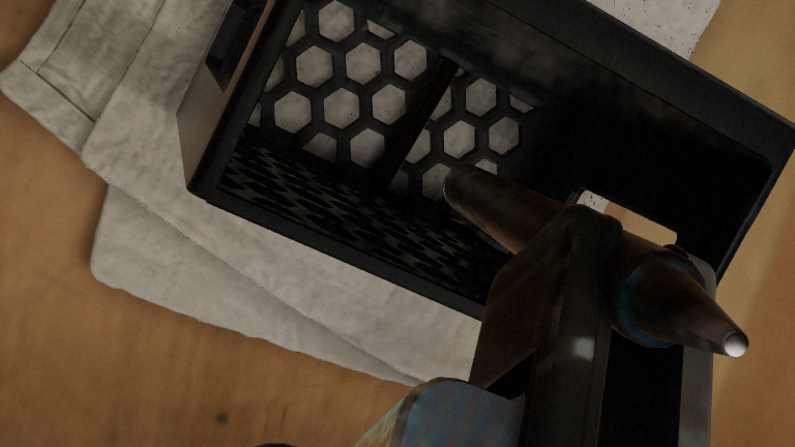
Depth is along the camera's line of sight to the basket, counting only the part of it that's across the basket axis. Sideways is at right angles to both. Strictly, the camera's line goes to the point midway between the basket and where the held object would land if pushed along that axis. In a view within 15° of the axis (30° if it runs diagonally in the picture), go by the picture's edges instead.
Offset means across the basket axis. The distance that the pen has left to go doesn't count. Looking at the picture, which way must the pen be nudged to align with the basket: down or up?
Up
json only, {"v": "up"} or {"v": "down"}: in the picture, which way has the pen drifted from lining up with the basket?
{"v": "down"}
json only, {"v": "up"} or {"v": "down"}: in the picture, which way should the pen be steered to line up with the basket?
{"v": "up"}
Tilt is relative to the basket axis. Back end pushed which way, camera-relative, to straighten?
Away from the camera.
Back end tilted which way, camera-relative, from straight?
Toward the camera.
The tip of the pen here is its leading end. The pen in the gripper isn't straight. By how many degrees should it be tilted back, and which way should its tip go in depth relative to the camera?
10°, tip toward the camera
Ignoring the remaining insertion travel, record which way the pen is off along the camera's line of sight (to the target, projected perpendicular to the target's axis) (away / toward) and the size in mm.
Toward, 12.6 mm
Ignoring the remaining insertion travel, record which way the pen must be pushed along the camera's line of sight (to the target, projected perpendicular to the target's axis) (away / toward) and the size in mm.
Away, 12.6 mm
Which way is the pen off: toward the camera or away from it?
Toward the camera, 12.6 mm.
